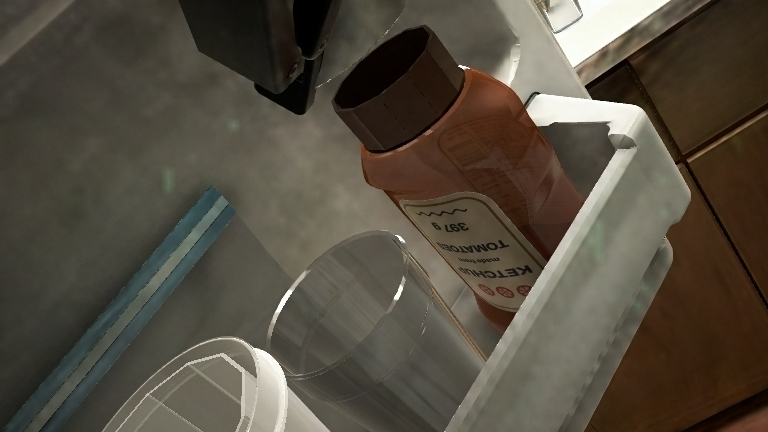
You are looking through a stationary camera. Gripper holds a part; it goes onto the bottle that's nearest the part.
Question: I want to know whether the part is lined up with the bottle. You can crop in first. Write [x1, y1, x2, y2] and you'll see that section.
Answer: [230, 0, 490, 260]
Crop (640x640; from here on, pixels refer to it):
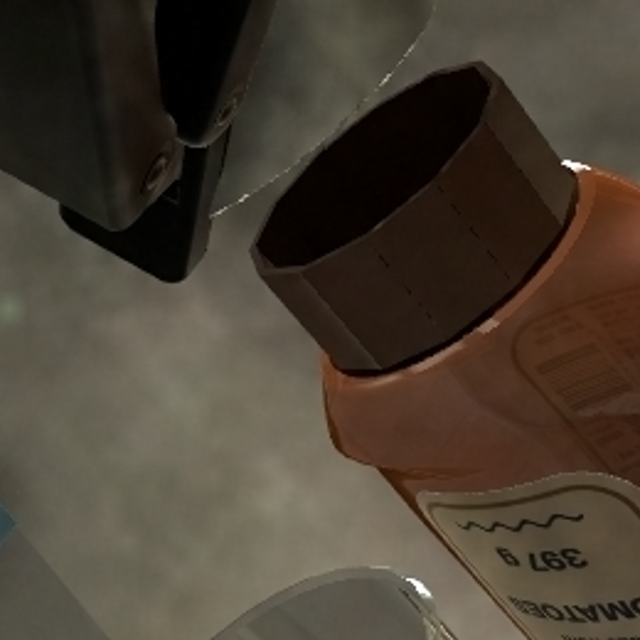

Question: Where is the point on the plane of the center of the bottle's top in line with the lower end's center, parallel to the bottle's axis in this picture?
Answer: (354, 179)

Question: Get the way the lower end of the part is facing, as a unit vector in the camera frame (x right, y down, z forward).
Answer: [0.60, 0.66, 0.45]

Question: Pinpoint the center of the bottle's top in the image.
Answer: (370, 165)

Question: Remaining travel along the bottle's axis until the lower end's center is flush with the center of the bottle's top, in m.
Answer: 0.015 m

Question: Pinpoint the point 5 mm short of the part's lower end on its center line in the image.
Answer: (271, 77)

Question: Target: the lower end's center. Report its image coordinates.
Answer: (292, 103)

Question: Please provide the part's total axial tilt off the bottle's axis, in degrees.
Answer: 1
